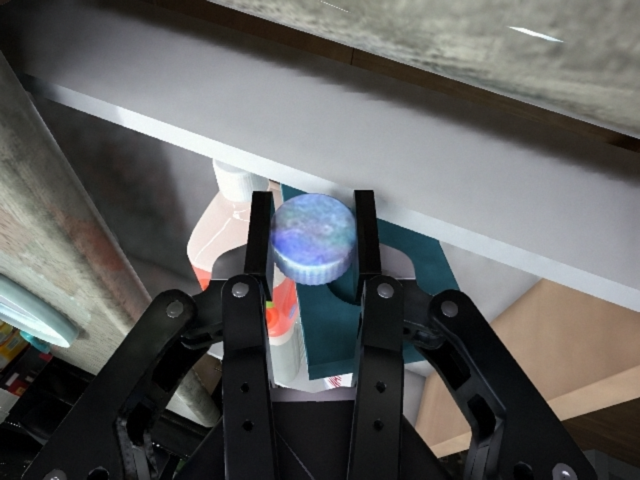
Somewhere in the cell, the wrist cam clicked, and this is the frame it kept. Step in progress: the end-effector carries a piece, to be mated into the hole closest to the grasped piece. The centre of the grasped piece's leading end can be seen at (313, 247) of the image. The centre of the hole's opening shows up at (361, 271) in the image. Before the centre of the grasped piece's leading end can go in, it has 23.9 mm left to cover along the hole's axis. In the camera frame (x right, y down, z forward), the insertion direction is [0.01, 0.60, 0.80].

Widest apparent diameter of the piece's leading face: 84 px
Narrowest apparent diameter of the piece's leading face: 73 px
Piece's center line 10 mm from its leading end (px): (313, 234)
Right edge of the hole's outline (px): (400, 273)
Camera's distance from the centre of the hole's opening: 17.4 cm
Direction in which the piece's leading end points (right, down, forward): [-0.01, 0.50, 0.87]
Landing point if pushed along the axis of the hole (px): (314, 278)
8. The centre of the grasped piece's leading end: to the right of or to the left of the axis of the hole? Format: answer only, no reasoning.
Left
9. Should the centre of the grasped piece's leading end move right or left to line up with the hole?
Right
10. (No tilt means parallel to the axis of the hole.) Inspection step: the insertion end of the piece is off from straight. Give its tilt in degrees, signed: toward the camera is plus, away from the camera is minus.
-6.7°
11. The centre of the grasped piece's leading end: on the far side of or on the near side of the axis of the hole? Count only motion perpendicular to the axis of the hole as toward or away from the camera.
Near side
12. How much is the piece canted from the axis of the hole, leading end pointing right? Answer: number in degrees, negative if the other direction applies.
-1.9
